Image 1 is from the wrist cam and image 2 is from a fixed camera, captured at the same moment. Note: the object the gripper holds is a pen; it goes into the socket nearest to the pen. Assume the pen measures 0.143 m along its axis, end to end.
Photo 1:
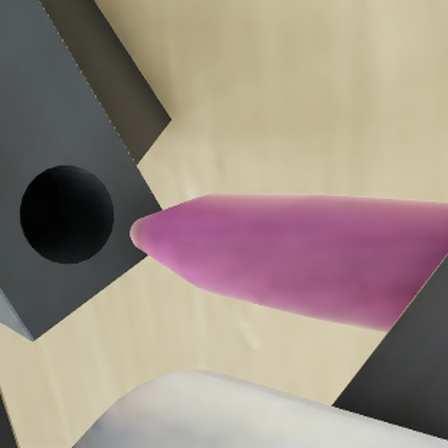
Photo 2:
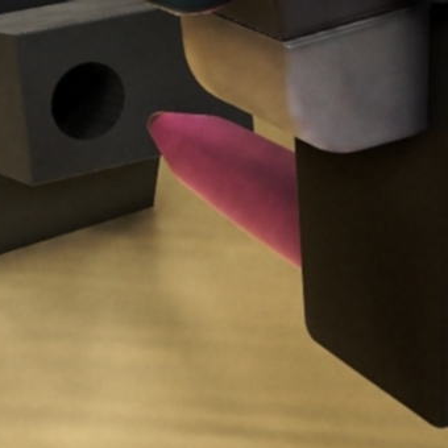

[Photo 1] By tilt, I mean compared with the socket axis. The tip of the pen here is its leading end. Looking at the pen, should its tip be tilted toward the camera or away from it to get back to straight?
away
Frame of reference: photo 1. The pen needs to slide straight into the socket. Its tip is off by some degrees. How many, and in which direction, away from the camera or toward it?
9 degrees, toward the camera.
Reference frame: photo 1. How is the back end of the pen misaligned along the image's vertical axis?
Tilted up
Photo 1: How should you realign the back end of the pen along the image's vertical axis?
Tilt it down
